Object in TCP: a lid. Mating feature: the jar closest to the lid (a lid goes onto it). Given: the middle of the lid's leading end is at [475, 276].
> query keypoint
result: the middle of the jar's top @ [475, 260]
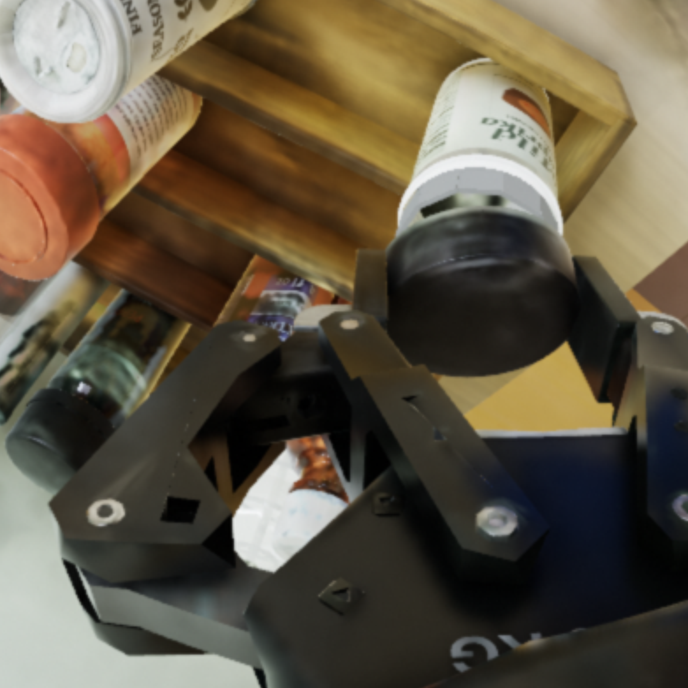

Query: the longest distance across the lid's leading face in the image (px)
195
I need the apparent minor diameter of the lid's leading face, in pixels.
126
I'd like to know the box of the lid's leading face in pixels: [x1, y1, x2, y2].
[377, 205, 570, 332]
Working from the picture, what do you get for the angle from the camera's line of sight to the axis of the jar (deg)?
36
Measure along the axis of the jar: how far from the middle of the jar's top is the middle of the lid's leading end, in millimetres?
7 mm
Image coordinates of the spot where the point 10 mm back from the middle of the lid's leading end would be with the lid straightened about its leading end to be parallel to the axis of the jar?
[472, 300]
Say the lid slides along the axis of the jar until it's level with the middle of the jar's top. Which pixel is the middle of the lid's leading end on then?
[477, 259]
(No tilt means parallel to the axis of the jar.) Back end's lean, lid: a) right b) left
a
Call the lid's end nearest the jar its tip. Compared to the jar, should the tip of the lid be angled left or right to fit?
Right.
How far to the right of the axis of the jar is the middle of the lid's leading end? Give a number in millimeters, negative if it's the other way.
0
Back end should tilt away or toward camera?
toward
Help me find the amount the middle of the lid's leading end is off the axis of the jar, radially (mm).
0
